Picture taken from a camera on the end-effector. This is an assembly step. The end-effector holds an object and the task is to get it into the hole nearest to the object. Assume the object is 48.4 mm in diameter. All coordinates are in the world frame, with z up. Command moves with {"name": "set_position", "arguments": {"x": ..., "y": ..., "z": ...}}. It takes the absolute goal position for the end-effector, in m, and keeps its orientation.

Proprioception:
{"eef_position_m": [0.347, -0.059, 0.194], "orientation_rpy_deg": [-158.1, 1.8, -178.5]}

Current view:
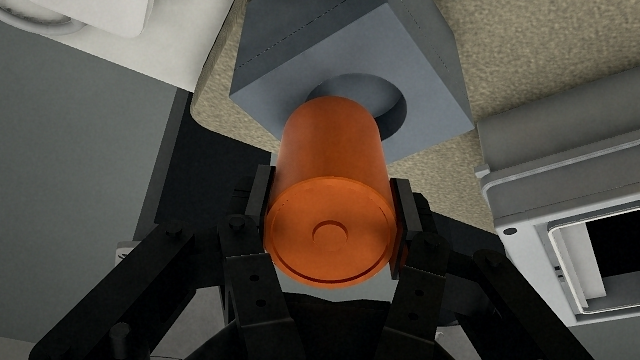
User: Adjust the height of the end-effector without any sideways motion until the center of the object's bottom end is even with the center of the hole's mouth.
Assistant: {"name": "set_position", "arguments": {"x": 0.347, "y": -0.059, "z": 0.177}}
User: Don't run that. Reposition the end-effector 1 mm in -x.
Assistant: {"name": "set_position", "arguments": {"x": 0.346, "y": -0.059, "z": 0.194}}
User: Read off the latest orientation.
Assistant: [-158.1, 1.8, -178.5]
